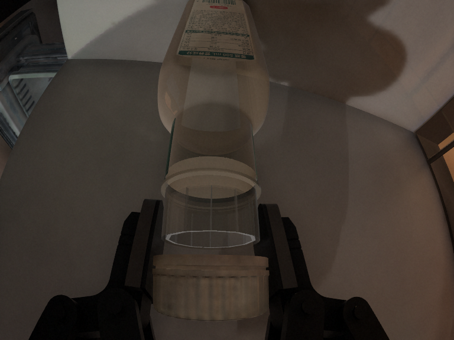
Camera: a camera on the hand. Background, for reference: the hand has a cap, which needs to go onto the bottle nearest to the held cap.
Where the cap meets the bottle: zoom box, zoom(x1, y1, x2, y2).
zoom(110, 120, 330, 340)
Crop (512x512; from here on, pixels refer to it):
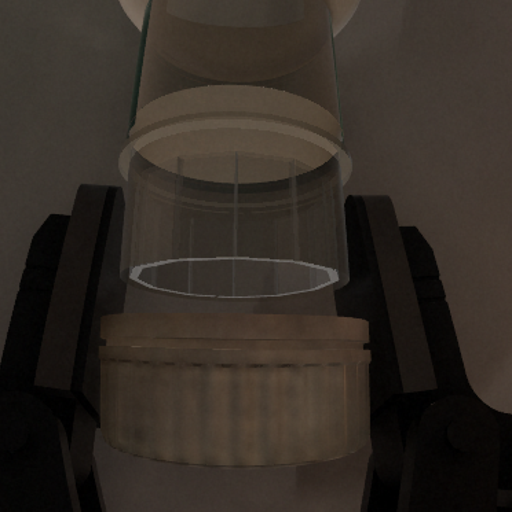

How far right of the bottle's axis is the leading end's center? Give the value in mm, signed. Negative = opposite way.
0

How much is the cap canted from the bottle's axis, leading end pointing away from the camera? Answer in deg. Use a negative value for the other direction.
-1.3

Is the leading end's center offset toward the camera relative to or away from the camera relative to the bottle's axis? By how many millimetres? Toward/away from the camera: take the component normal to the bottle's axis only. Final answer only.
Toward, 5 mm
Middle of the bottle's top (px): (234, 281)
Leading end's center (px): (234, 326)
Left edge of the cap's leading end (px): (104, 320)
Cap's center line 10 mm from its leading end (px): (235, 389)
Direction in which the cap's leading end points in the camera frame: [-0.02, -0.88, 0.47]
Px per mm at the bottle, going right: 5.9
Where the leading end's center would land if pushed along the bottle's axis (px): (235, 275)
